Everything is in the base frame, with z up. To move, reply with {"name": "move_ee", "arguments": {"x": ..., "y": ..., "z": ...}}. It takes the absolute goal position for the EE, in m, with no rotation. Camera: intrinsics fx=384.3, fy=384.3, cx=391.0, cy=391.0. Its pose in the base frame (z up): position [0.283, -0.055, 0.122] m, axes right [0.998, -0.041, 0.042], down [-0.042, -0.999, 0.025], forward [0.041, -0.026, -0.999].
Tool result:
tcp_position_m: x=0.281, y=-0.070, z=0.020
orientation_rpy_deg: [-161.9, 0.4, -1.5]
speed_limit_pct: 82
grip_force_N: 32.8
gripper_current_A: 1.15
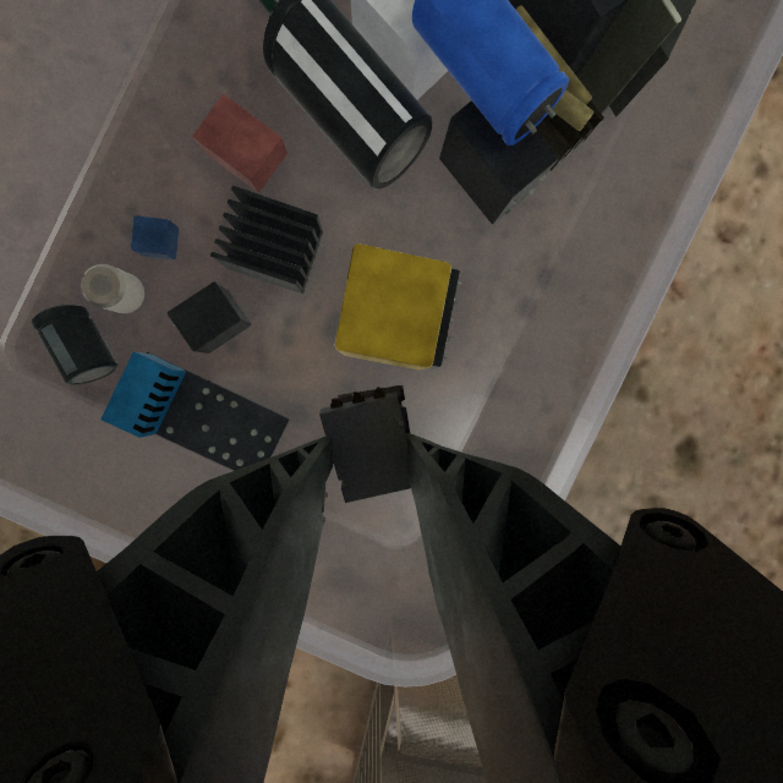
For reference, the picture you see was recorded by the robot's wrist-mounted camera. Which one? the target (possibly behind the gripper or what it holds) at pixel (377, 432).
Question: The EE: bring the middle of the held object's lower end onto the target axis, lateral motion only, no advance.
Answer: {"name": "move_ee", "arguments": {"x": 0.283, "y": -0.069, "z": 0.020}}
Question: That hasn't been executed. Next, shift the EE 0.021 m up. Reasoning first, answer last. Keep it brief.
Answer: Now at x=0.281, y=-0.070, z=0.020
Move by x=0.000, y=0.000, z=0.021
x: 0.281 + 0.000 = 0.281
y: -0.070 + 0.000 = -0.070
z: 0.020 + 0.021 = 0.041
Answer: {"name": "move_ee", "arguments": {"x": 0.281, "y": -0.070, "z": 0.041}}
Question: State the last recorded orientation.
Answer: [-161.9, 0.4, -1.5]
